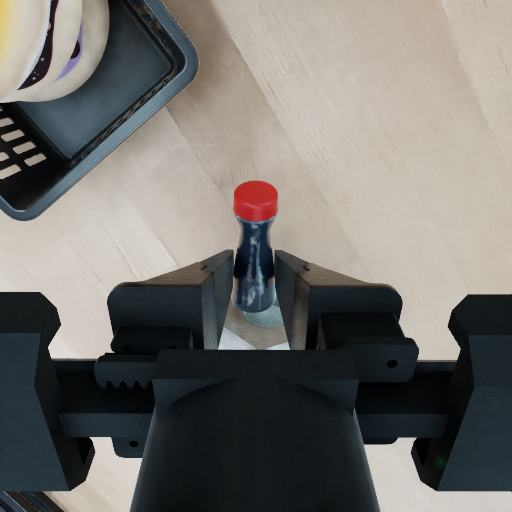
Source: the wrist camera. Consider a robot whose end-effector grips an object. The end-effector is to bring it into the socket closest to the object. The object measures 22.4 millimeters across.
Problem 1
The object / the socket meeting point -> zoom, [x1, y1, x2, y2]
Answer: [140, 150, 350, 360]
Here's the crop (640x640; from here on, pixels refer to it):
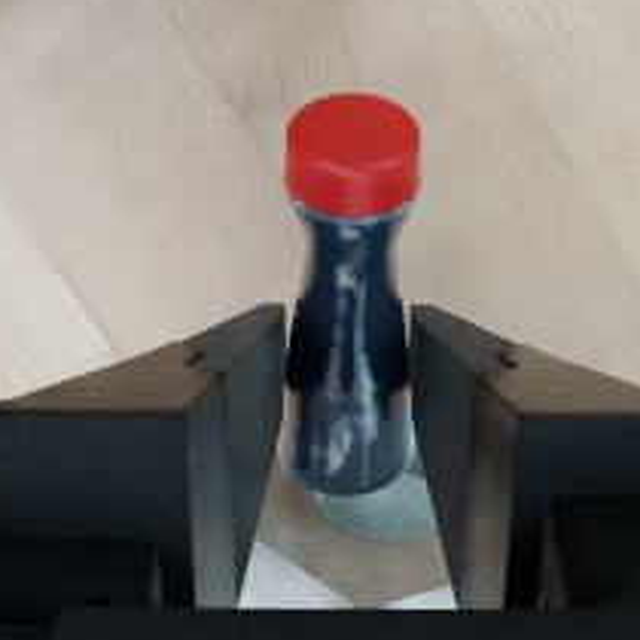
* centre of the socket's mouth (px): (389, 482)
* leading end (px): (345, 445)
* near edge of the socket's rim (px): (389, 540)
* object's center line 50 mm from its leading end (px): (351, 204)
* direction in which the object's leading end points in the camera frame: [-0.02, 0.72, 0.69]
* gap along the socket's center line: 5.8 mm
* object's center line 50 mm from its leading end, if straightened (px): (347, 186)
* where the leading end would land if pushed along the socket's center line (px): (345, 470)
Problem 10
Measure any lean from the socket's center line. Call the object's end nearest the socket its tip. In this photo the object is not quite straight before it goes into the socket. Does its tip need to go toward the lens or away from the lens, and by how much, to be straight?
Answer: Toward the lens, 5°
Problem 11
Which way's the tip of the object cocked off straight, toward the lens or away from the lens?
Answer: Away
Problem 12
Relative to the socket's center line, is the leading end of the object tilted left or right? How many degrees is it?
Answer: left, 1°
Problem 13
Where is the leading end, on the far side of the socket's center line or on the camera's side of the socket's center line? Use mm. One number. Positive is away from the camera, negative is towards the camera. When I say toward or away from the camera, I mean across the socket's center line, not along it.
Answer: 2.5
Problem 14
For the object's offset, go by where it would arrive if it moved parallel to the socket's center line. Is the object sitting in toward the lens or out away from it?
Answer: out
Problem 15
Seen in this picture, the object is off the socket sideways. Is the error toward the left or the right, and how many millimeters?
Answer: Toward the left, 7.4 mm
